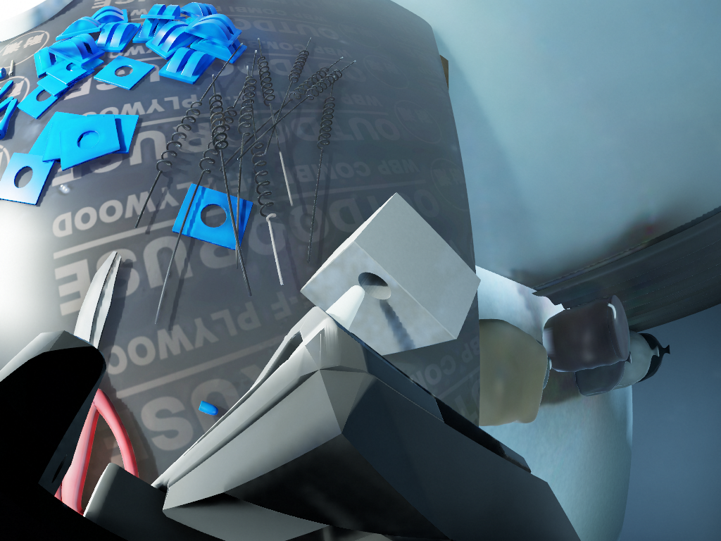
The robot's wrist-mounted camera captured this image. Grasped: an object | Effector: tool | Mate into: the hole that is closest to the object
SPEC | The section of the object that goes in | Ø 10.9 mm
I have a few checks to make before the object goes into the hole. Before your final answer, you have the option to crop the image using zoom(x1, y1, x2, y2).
zoom(300, 220, 420, 340)
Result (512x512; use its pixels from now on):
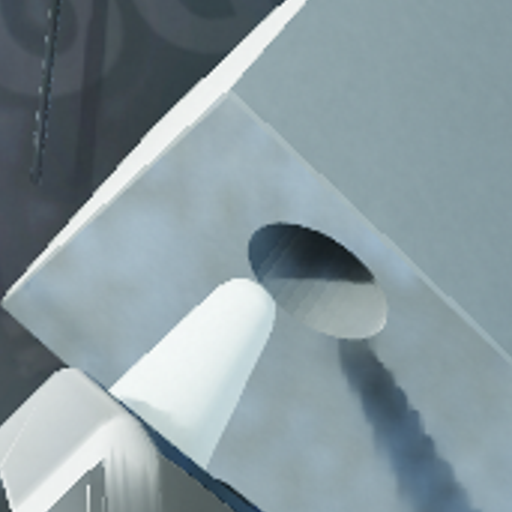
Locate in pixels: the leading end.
(256,292)
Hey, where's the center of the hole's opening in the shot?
(316,282)
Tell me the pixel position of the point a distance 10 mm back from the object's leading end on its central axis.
(202,366)
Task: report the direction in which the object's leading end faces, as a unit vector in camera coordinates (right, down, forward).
[0.50, -0.66, 0.56]
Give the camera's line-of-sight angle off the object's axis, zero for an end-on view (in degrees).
58.6
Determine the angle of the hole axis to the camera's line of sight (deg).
57.1
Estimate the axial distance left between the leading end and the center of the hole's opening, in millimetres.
8
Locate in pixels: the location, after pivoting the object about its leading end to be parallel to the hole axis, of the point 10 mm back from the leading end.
(201,366)
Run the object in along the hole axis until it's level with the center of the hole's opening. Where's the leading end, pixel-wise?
(294,240)
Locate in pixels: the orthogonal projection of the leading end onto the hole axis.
(279,335)
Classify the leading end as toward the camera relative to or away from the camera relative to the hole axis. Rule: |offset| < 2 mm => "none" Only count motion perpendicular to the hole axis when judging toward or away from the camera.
toward
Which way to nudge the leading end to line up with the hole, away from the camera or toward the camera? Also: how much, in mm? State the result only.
4 mm away
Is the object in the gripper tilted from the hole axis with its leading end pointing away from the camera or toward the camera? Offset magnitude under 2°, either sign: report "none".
none
